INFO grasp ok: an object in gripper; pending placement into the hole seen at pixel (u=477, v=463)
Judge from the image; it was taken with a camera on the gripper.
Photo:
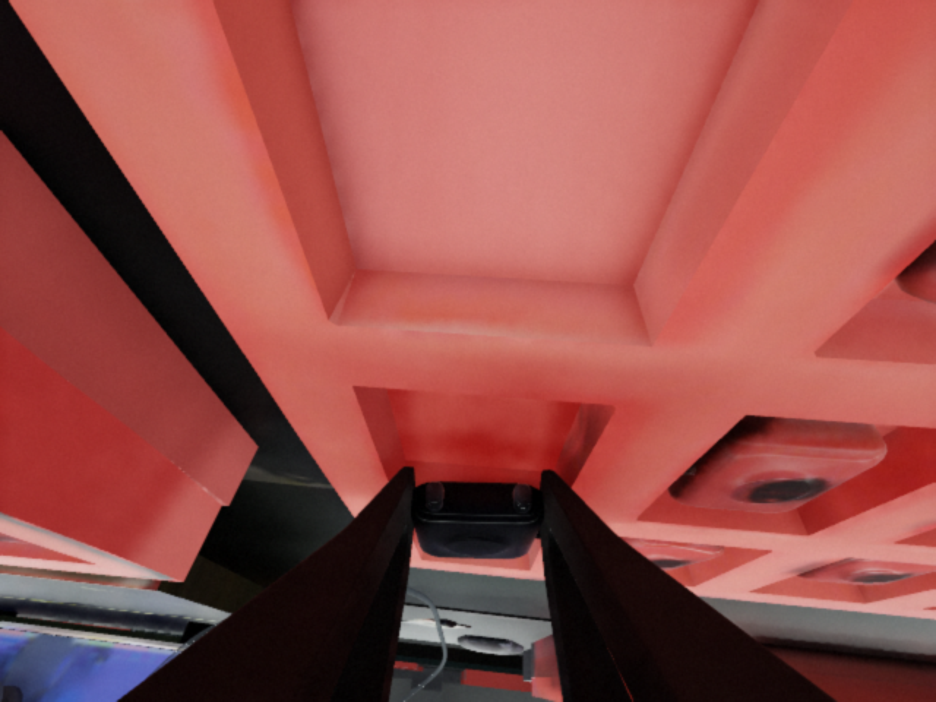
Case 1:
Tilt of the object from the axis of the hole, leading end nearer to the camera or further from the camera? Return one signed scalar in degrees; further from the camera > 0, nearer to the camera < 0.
+1

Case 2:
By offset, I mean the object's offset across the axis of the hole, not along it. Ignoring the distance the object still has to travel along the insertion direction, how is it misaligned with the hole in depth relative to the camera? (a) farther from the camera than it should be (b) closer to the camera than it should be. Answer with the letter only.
a

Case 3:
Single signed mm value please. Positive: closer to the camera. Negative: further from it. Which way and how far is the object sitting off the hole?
-27.9

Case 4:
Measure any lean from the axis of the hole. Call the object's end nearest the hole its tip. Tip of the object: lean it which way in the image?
Right

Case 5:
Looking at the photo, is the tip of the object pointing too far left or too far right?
It's pointing too far left.

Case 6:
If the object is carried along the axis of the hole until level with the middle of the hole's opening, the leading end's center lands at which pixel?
(476, 503)

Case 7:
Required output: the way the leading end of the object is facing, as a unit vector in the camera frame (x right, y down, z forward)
[0.02, -0.76, 0.65]

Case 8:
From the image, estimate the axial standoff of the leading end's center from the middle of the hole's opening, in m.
0.0014 m

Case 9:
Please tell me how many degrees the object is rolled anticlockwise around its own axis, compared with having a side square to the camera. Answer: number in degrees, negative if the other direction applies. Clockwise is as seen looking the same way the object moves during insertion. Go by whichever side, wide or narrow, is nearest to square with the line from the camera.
-1

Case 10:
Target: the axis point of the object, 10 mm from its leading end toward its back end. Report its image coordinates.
(475, 546)

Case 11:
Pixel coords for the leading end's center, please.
(476, 508)

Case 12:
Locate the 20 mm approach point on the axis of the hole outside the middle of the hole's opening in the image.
(470, 555)
